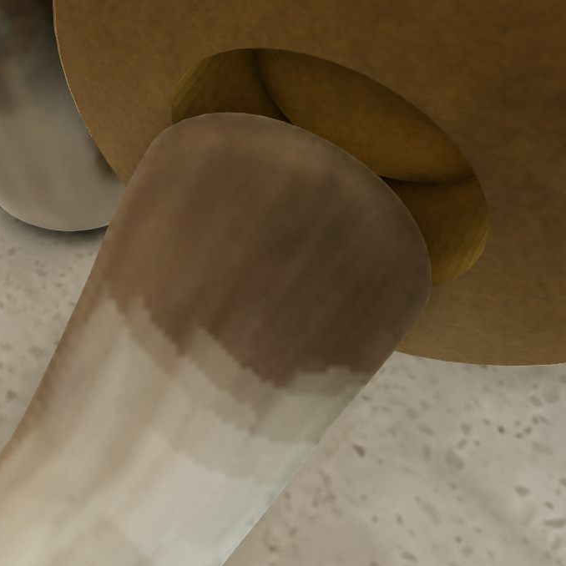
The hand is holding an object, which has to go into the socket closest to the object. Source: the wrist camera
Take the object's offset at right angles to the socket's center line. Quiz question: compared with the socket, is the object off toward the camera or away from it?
Away from it
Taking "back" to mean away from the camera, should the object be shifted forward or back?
forward
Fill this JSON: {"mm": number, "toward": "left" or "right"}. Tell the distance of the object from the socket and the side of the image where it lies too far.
{"mm": 0.7, "toward": "left"}
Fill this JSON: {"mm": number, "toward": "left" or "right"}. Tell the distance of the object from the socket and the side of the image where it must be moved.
{"mm": 0.7, "toward": "right"}
